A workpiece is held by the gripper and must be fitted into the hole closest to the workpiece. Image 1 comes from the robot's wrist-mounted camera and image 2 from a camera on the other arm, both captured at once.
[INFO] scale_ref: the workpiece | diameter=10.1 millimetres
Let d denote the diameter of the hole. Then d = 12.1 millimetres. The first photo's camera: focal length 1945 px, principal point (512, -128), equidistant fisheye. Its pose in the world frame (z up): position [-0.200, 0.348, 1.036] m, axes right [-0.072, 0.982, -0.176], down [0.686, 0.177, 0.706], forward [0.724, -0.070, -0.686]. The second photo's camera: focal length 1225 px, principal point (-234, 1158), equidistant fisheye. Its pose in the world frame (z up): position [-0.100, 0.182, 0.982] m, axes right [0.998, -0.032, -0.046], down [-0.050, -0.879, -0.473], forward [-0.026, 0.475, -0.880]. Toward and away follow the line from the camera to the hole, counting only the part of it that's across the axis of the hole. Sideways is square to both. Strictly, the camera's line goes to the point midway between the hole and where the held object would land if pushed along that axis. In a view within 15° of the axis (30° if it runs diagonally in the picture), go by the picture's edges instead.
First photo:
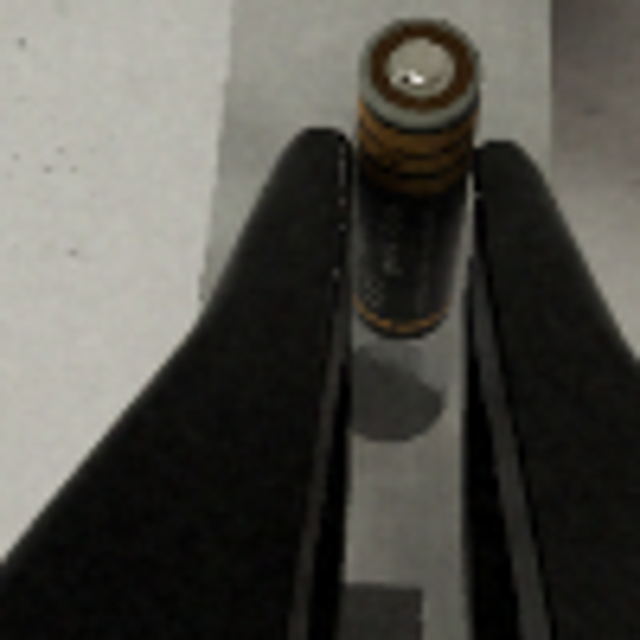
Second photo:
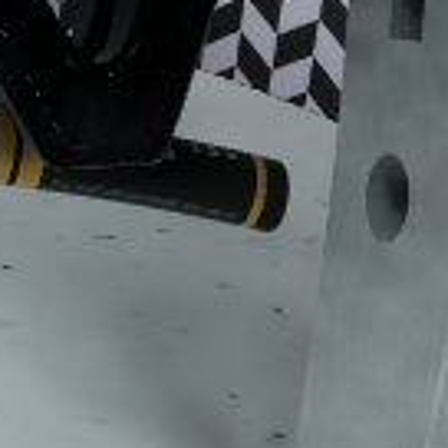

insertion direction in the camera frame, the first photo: [-0.07, 0.69, 0.72]
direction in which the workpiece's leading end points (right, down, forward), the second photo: [1.00, 0.02, 0.03]
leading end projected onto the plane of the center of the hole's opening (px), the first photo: (397, 369)
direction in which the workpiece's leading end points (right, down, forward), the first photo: [-0.09, 0.62, 0.78]
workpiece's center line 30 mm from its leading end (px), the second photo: (42, 152)
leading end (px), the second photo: (279, 198)
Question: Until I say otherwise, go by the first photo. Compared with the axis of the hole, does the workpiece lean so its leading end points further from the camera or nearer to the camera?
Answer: further
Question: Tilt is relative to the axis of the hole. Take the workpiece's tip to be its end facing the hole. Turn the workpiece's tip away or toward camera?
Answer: toward
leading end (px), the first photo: (401, 300)
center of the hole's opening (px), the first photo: (388, 391)
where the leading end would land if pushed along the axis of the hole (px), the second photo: (381, 216)
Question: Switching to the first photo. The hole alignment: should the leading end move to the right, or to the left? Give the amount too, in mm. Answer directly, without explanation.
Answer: left, 0.9 mm
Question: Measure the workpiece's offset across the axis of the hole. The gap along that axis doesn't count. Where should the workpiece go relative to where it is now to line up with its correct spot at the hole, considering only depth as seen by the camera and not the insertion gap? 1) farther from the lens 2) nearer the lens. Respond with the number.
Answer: 2
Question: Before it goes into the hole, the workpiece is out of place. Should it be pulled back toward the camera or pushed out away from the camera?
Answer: Pulled back
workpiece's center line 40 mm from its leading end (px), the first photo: (419, 84)
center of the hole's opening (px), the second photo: (386, 198)
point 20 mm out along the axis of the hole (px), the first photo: (392, 292)
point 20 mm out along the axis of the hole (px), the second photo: (239, 172)
